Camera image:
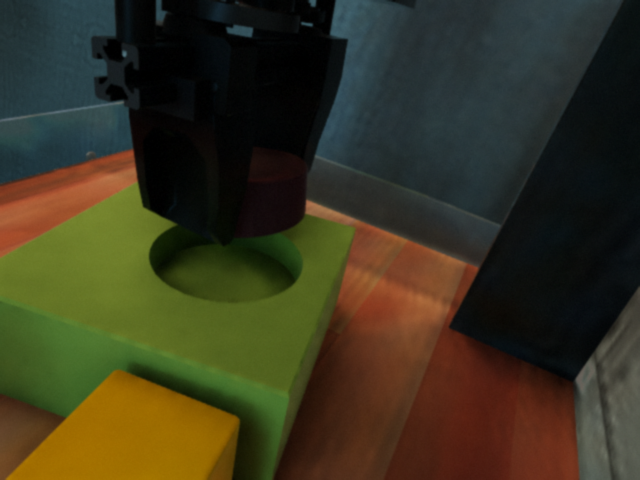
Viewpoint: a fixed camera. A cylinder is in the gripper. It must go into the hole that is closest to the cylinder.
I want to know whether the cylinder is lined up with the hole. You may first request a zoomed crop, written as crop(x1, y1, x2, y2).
crop(80, 100, 370, 390)
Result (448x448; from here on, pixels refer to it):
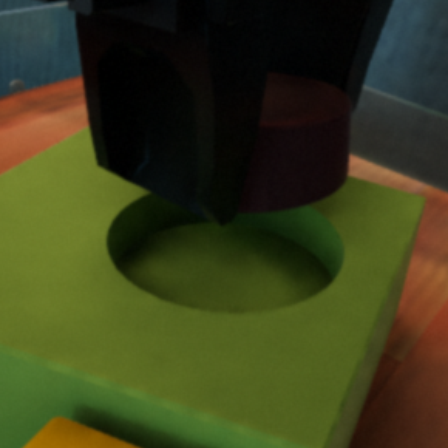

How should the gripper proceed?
Tilt the cylinder's back end 6° to the right and 6° toward the viewer, pivoting on its leading end. Shift the cylinder 2.4 mm to the left and 20.8 mm toward the viewer. Then slide it straight in.

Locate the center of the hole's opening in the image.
[230, 238]

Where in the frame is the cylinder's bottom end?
[249, 173]

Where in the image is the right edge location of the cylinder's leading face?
[347, 173]

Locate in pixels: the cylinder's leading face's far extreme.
[253, 140]

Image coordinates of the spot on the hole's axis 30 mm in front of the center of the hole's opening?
[245, 82]

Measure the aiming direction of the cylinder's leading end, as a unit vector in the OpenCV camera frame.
[-0.06, 0.90, 0.43]

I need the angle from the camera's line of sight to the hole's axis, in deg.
57°

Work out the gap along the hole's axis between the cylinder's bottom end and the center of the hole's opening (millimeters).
2.8 mm

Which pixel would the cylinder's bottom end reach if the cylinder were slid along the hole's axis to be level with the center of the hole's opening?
[248, 184]

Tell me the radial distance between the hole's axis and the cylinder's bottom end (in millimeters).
21.0 mm
